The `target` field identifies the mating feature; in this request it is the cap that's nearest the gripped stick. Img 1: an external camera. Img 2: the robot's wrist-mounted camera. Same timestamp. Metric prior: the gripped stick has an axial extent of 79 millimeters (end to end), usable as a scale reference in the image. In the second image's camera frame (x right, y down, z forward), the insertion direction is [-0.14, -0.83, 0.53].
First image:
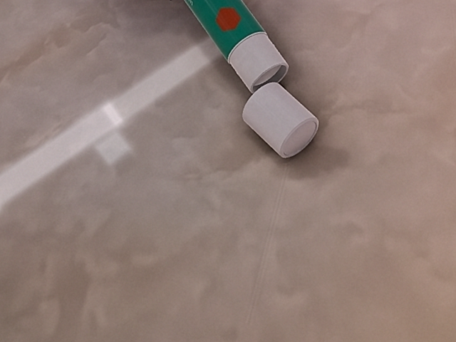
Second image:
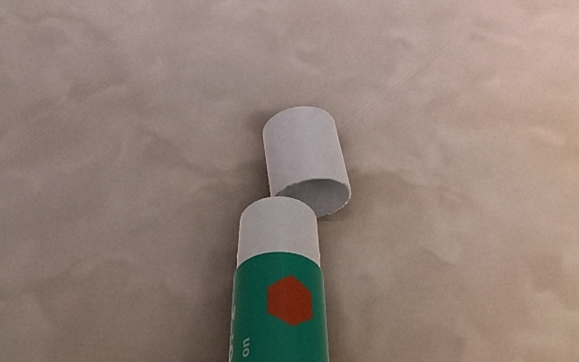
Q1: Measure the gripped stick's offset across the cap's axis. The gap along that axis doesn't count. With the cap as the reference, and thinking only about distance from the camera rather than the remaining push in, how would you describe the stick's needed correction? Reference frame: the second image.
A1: Further from the camera
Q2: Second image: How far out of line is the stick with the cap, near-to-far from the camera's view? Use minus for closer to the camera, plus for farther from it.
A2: -2.5 mm
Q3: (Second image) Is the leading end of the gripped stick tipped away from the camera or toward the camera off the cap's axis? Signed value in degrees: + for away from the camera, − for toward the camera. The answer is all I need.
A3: 12
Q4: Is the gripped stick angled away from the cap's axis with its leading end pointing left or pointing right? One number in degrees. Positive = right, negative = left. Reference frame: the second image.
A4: 6
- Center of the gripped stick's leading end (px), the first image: (269, 79)
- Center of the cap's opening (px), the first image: (262, 103)
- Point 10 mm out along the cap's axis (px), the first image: (245, 88)
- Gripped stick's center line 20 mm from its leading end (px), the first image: (242, 41)
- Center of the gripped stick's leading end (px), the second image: (278, 221)
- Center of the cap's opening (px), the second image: (311, 199)
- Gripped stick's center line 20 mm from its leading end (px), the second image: (278, 295)
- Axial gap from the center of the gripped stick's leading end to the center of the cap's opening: 5.7 mm
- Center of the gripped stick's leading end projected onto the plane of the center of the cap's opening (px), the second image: (275, 200)
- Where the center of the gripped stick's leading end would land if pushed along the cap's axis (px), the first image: (279, 87)
